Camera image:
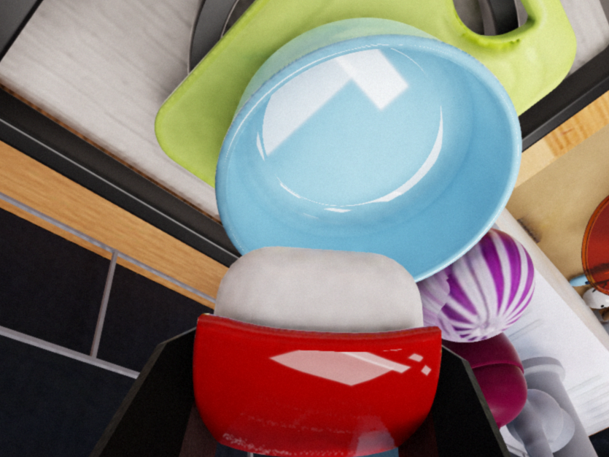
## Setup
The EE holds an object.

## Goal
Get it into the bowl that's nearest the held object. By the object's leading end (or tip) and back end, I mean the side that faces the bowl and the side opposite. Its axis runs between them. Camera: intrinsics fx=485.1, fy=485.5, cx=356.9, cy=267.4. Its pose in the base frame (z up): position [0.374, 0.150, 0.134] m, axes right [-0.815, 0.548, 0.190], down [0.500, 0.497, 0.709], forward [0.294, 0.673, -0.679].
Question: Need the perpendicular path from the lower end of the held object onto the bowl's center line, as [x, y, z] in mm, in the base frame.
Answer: [-16.1, 9.5, 0.0]
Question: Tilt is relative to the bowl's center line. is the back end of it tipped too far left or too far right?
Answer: left
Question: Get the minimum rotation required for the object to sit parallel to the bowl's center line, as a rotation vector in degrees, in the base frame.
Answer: [5, -17, 0]
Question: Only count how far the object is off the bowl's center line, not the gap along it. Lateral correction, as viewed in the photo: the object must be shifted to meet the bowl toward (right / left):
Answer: Right
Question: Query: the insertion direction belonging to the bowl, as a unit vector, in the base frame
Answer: [0.00, 0.00, -1.00]
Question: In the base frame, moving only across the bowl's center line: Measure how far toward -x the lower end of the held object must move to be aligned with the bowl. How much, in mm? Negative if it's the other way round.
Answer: 16.1
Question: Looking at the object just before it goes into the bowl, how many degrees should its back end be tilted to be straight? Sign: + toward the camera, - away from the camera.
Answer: +12°
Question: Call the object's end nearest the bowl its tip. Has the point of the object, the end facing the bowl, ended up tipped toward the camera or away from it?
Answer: Toward the camera
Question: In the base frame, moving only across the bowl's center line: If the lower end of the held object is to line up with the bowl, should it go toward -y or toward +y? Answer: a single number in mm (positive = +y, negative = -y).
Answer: 9.5
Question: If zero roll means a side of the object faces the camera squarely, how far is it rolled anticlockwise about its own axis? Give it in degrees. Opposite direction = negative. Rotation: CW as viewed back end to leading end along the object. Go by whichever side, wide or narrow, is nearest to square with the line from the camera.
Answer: -1
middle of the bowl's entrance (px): (374, 196)
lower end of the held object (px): (318, 304)
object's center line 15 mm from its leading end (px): (314, 376)
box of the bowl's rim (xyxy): [226, 49, 514, 292]
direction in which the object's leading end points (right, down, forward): [0.01, -0.86, 0.50]
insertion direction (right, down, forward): [-0.19, -0.71, 0.68]
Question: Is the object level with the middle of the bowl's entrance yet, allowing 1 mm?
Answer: no
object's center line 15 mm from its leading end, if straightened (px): (329, 366)
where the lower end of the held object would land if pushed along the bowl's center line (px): (301, 209)
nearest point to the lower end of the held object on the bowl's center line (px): (406, 287)
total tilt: 17°
